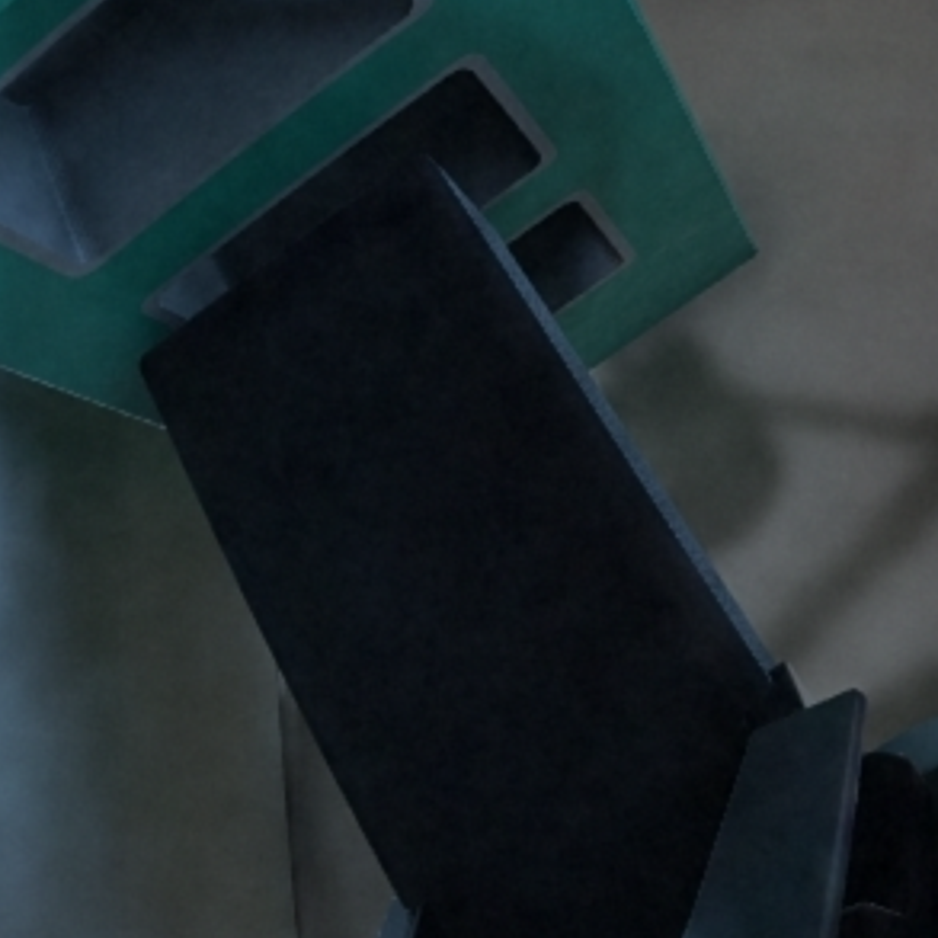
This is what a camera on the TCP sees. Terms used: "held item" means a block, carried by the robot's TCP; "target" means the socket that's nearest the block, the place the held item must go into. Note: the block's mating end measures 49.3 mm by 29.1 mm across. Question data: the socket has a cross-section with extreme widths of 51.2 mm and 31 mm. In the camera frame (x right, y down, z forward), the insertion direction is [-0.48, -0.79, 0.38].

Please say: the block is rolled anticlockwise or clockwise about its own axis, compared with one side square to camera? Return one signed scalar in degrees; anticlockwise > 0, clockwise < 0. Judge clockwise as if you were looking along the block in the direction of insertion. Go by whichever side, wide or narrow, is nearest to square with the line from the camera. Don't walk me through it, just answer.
13

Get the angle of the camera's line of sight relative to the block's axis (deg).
59°

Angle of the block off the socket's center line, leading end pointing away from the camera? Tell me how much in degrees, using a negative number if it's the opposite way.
0

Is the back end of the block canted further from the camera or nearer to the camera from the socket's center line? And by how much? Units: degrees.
0°

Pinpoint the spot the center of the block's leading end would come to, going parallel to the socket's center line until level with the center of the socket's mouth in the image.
[314, 281]

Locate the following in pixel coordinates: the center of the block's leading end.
[316, 285]

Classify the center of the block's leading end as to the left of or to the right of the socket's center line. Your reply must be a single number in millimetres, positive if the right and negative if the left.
-9

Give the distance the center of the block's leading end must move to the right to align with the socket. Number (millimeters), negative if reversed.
9

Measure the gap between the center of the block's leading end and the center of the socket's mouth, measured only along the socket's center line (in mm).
1 mm

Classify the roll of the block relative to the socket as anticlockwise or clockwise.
clockwise

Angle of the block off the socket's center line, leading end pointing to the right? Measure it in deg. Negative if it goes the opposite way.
-1

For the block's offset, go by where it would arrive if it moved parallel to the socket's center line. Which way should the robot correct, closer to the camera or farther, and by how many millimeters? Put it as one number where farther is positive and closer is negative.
-7 mm

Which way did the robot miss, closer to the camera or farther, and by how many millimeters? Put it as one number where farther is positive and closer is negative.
+7 mm

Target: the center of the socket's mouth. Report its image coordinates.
[357, 226]
